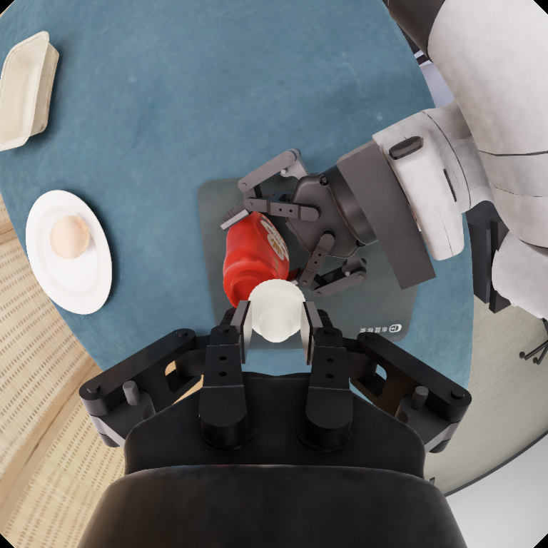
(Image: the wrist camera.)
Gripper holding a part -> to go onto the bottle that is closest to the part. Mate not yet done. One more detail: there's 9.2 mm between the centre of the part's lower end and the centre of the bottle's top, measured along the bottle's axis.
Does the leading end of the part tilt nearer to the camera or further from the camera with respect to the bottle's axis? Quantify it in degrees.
0°
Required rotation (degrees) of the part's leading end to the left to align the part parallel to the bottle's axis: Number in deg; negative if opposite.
0
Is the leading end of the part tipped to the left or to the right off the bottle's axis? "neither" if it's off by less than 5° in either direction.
neither
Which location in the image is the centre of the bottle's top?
x=249, y=295
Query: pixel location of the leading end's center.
x=276, y=305
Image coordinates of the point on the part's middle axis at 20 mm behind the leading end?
x=276, y=321
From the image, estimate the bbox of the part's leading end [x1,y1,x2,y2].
[247, 278, 305, 328]
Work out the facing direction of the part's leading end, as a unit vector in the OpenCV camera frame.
[0.02, -0.39, 0.92]
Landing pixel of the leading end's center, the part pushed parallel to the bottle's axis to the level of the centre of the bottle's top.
x=276, y=298
